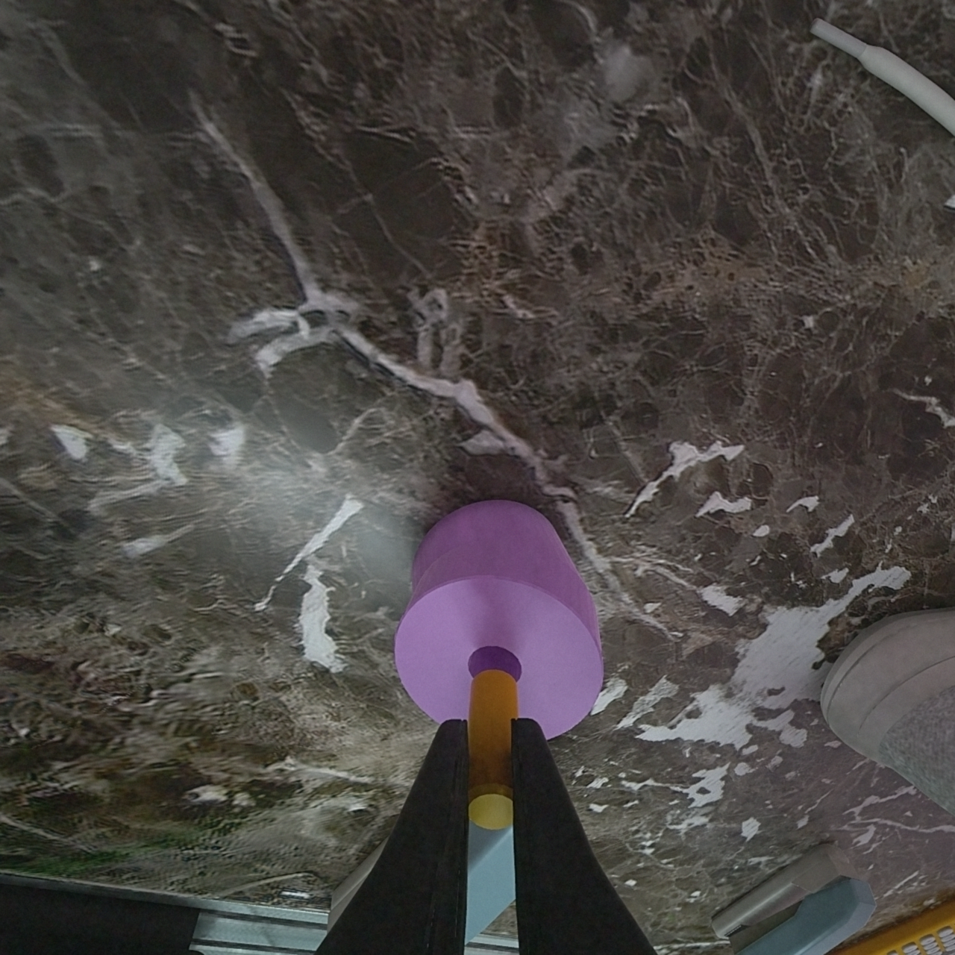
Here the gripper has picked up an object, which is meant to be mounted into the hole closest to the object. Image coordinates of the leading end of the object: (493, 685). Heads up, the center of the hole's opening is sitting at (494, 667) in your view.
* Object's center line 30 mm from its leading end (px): (493, 801)
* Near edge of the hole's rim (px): (498, 646)
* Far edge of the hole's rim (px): (491, 688)
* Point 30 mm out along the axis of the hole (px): (477, 770)
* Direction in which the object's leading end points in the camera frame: [0.04, -0.33, 0.94]
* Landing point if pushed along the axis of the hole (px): (497, 662)
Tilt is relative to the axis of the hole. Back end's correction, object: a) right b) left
b
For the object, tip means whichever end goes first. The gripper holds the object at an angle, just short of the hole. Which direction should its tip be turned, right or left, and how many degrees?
Right, 6.7 degrees
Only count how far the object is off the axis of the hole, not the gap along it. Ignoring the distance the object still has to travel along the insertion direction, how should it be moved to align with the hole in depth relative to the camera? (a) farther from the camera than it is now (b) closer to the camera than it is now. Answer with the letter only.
a
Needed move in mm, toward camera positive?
-1.9 mm
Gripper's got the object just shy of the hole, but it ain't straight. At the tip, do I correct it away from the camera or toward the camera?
Toward
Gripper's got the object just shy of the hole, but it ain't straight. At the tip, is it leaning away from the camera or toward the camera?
Away
